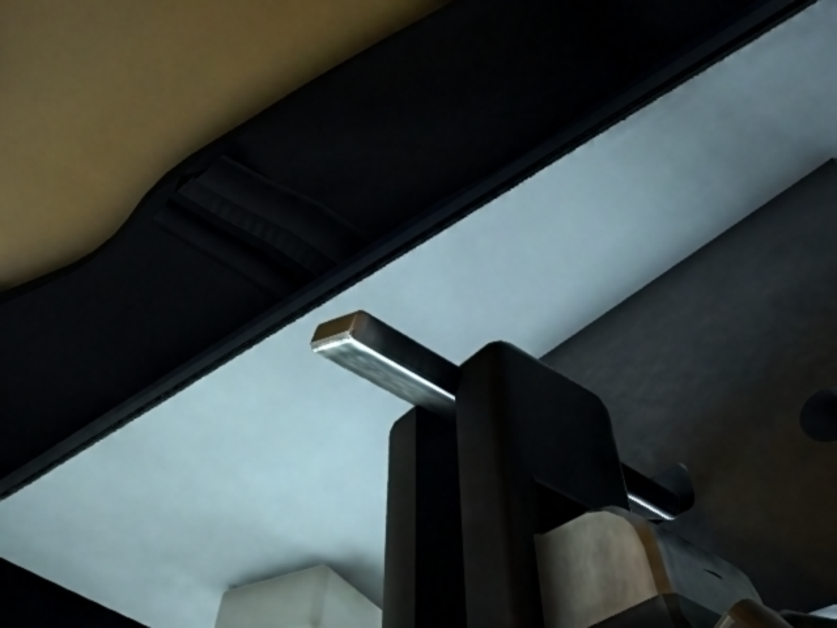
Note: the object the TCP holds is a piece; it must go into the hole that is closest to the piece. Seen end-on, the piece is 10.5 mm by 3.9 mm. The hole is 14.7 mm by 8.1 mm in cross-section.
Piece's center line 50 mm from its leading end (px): [392, 362]
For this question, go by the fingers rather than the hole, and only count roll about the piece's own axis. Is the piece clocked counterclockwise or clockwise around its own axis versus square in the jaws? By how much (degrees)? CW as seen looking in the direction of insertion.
Clockwise, 28°
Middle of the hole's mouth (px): [650, 501]
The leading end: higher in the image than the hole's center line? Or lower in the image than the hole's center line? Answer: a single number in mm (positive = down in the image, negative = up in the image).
0.7
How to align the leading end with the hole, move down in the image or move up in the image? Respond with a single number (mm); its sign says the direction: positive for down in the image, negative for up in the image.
-0.7
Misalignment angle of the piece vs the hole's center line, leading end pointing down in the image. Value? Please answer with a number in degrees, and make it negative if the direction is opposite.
-2
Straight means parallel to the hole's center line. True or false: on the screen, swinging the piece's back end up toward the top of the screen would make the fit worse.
False
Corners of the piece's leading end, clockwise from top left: [625, 494], [683, 495], [679, 522], [621, 518]
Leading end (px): [651, 507]
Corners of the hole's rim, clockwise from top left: [609, 498], [685, 459], [697, 505], [616, 543]
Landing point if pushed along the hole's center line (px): [659, 512]
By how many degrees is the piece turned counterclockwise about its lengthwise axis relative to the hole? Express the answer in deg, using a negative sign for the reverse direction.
-26
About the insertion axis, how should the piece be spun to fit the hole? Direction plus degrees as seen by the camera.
CCW 26°
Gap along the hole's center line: 1.9 mm
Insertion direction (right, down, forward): [0.76, 0.50, 0.42]
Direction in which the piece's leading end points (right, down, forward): [0.76, 0.47, 0.44]
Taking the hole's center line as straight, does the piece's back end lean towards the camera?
Yes
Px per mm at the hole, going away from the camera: 5.1
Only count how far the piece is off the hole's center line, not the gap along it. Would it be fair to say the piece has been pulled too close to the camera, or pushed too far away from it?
pulled
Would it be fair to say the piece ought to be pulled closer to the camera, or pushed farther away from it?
pushed
